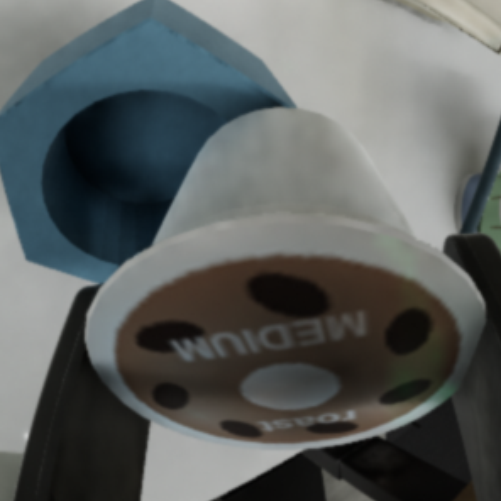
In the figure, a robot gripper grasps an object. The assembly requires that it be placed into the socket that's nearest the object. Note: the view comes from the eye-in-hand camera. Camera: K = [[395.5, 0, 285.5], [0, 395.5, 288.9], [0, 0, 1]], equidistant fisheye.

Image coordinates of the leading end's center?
(282, 188)
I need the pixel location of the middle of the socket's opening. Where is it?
(145, 191)
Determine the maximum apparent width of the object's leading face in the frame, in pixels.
178
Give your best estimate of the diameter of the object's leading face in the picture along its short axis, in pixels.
149
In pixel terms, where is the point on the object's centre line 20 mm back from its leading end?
(284, 254)
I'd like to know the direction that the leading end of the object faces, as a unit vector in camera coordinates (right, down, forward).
[-0.02, -0.74, 0.68]
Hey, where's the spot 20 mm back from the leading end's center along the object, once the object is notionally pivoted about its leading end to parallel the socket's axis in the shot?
(312, 256)
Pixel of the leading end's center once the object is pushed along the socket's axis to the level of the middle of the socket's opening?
(275, 173)
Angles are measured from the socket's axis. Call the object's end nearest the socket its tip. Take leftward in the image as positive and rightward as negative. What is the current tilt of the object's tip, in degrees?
-13°
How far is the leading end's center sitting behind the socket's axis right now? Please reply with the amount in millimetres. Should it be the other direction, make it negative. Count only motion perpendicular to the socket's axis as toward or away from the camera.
3
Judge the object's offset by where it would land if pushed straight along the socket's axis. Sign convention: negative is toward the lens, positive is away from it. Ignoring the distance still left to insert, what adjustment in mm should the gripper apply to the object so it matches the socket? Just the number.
-3
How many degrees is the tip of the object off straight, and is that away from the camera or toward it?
4°, away from the camera
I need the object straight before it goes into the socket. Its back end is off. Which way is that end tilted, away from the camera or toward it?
Toward the camera.
